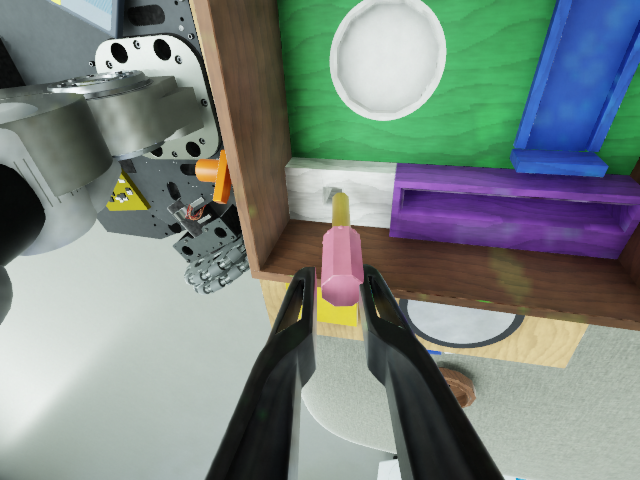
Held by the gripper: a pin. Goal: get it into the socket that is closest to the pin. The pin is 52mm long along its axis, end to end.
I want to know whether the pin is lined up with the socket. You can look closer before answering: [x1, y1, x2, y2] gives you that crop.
[270, 130, 380, 240]
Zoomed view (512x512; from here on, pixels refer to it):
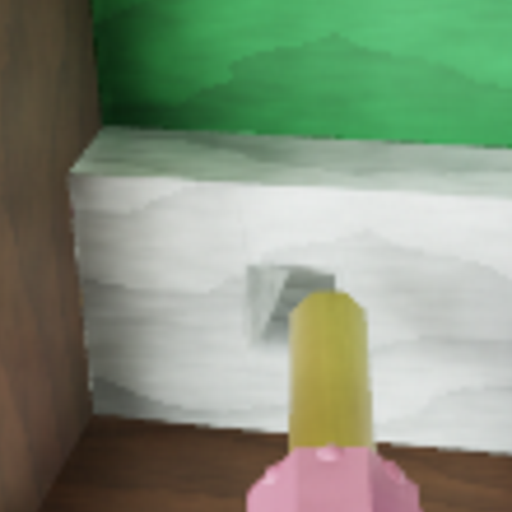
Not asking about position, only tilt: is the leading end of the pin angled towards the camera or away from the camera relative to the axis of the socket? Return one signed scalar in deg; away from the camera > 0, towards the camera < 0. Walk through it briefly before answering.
Leading end at [328, 307]
20 mm back along its center line: [331, 439]
If it were straight, that would be at [276, 440]
The difference has a component of 18.5 px towards the camera
At about 11.48 px/mm, that's 18.5 / 11.48 = 1.6 mm
Its tail end leans asin(1.6 / 20) = 5° that way, so its leading end points away from the camera
Answer: 5
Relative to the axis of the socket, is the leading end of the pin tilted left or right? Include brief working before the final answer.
Leading end at [328, 307]
20 mm back along its center line: [331, 439]
If it were straight, that would be at [276, 440]
The difference has a component of 50.5 px right
At about 14.01 px/mm, that's 50.5 / 14.01 = 3.6 mm
Its tail end leans asin(3.6 / 20) = 10° that way, so its leading end points left
Answer: Left
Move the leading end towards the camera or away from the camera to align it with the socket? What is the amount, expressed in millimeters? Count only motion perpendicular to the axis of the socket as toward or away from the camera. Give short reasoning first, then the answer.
Leading end at [328, 307], socket at [295, 312]
Gap along the axis ≈ 8.7 mm
Pushed straight in, it lands at [347, 259]
Its miss has a component of 69.0 px towards the camera
Scale that way ≈ 10.08 px/mm
Offset = 69.0 / 10.08 = 6.8 mm
Answer: Away, 6.8 mm
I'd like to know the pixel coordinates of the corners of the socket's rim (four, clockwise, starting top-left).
[247, 266], [341, 273], [341, 356], [251, 349]
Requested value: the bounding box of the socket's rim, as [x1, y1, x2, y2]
[247, 266, 341, 356]
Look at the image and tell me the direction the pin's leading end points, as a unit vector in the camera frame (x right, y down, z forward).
[0.04, -0.58, 0.82]
